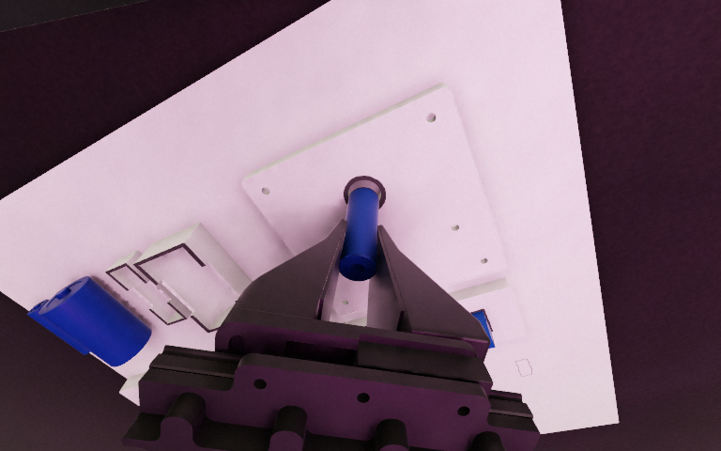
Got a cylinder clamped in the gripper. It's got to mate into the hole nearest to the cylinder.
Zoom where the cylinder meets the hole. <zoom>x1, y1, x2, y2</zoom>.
<zoom>310, 170, 430, 290</zoom>
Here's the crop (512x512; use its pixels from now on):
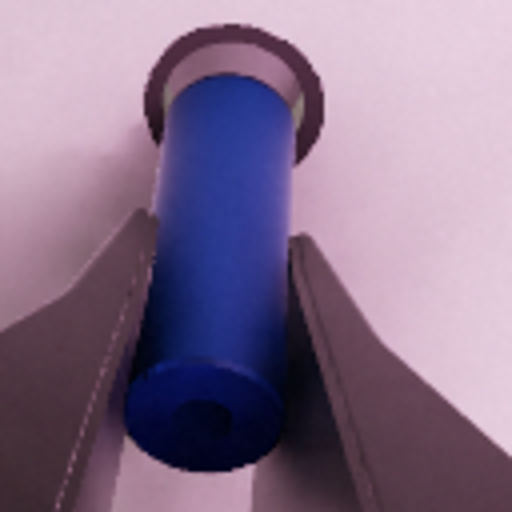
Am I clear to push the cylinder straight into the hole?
No. Swing the cylinder's tail end 4° nearer to the camera, pivoting on its leading end. Shift the cylinder 1.8 mm nearer to the camera. Then slide it straight in.
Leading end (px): [230, 125]
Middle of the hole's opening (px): [232, 106]
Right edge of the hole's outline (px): [304, 113]
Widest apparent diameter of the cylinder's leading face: 129 px
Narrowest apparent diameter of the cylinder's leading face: 107 px
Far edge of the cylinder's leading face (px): [224, 177]
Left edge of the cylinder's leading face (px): [165, 119]
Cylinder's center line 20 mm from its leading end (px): [220, 229]
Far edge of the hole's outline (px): [226, 166]
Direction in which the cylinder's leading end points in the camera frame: [0.06, -0.62, 0.78]
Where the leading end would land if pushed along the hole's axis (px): [230, 118]
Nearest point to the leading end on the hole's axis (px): [232, 113]
